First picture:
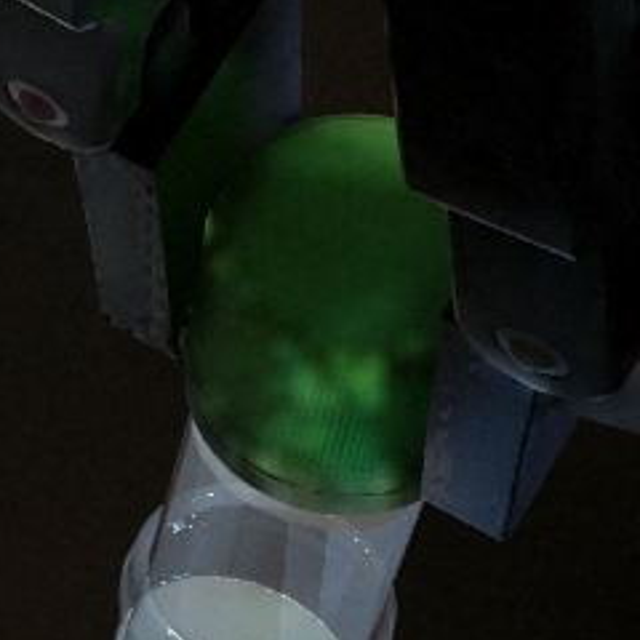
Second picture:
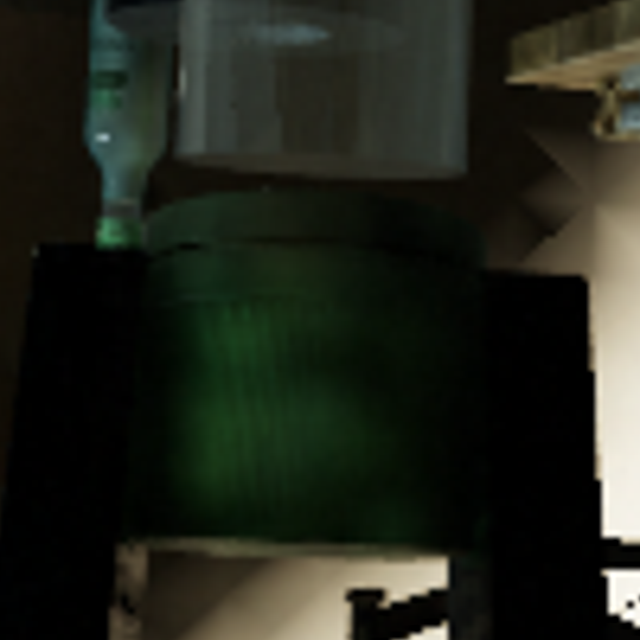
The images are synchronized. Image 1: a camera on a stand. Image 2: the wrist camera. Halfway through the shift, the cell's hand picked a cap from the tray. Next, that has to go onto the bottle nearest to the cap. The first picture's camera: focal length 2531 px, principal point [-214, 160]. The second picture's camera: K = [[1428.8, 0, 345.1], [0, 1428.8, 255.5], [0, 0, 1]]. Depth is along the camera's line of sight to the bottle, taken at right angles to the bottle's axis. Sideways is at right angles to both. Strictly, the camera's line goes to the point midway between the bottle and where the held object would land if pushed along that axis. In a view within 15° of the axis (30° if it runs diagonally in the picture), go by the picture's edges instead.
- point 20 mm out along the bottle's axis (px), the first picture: [367, 266]
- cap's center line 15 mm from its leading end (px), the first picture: [357, 286]
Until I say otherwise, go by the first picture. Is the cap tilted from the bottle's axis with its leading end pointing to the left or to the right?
right
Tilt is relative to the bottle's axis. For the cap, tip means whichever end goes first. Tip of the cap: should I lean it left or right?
Left.
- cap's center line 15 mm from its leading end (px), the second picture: [305, 441]
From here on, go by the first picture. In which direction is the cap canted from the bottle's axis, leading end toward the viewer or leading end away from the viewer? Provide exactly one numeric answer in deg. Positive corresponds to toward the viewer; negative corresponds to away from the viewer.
-13.6
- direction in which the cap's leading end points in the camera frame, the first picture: [0.04, 0.62, 0.78]
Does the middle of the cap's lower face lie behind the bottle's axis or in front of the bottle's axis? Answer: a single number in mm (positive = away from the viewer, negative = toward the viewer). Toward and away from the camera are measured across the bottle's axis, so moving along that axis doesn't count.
1.2
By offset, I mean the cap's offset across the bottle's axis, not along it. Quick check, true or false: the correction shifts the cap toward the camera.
True
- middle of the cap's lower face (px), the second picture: [316, 236]
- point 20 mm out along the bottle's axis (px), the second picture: [308, 444]
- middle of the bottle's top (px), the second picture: [322, 167]
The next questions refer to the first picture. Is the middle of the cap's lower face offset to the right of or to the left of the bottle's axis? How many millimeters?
0.5 mm right
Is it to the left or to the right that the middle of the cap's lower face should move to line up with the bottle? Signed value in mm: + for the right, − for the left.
-0.5
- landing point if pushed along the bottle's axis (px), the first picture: [319, 430]
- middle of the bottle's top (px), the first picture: [311, 437]
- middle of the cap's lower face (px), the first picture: [333, 389]
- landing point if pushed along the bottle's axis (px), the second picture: [319, 168]
